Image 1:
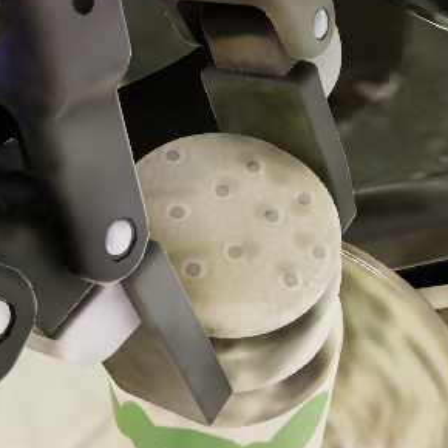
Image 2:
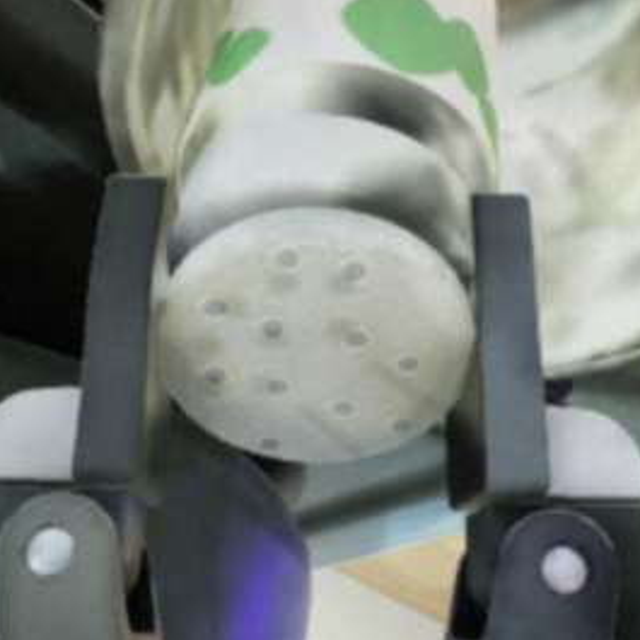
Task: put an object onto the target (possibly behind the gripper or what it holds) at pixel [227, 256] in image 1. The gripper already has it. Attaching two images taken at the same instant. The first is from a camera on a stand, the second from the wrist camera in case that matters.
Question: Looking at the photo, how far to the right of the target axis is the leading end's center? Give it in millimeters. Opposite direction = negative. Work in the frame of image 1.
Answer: -0.3
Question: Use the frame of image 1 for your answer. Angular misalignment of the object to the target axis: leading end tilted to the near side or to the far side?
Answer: Far side
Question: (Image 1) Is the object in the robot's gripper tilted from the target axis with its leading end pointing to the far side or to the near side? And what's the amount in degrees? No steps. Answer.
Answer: Far side, 11°
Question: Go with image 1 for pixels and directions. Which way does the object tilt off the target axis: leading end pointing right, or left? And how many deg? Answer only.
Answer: Left, 7°
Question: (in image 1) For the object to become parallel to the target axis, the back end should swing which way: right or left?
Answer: Left
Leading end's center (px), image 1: [226, 236]
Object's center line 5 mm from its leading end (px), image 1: [230, 220]
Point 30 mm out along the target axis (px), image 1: [230, 125]
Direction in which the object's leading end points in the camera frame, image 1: [-0.24, 0.57, 0.78]
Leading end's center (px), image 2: [315, 334]
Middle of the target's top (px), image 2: [320, 302]
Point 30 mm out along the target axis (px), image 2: [289, 522]
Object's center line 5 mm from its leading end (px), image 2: [314, 362]
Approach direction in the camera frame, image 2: [0.11, -0.77, 0.63]
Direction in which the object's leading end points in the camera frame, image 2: [0.01, -0.64, 0.77]
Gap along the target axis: 4.9 mm
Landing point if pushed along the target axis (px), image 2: [319, 304]
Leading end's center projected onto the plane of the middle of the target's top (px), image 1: [226, 254]
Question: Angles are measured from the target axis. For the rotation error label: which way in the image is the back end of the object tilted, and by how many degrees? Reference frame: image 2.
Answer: Right, 5°
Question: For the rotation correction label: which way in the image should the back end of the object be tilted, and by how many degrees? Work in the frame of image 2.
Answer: Left, 5°
